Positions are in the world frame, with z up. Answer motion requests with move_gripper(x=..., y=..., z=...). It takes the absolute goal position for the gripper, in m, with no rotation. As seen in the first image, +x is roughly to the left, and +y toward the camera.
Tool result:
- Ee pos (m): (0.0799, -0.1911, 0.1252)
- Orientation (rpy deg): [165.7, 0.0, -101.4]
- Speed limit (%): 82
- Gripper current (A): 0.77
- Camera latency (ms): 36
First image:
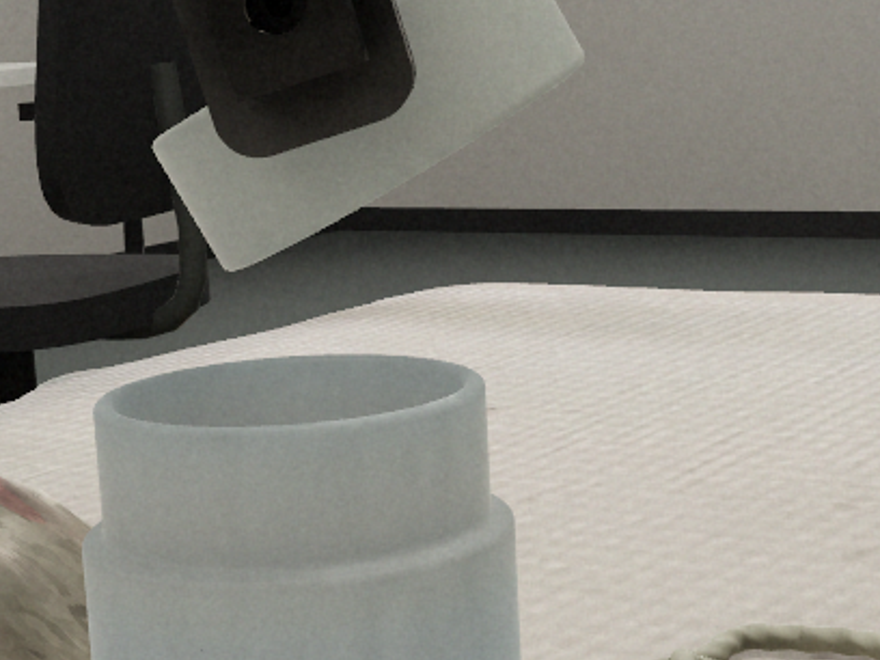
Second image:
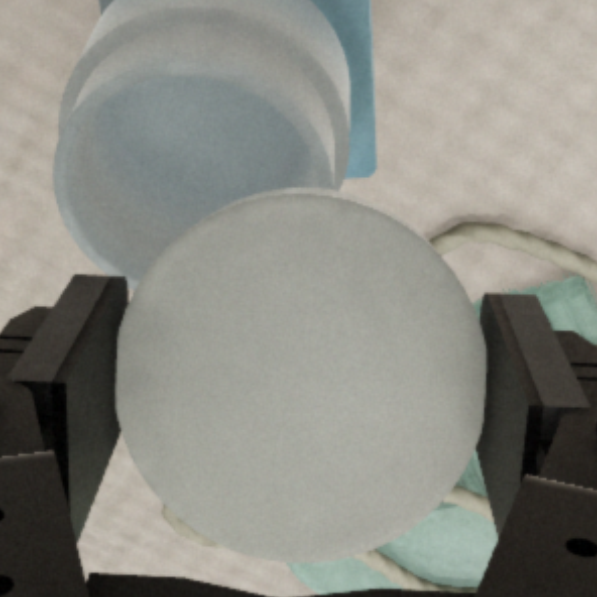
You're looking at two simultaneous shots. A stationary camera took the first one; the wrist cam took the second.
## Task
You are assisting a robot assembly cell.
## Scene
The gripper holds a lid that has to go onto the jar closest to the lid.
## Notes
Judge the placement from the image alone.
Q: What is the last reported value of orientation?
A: [165.7, 0.0, -101.4]
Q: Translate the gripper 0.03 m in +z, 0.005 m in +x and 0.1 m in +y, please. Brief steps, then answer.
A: Now at (0.0799, -0.1911, 0.1252)
Move by (0.0050, 0.1000, 0.0300)
x: 0.0799 + 0.0050 = 0.0849
y: -0.1911 + 0.1000 = -0.0911
z: 0.1252 + 0.0300 = 0.1552
=> move_gripper(x=0.0849, y=-0.0911, z=0.1552)
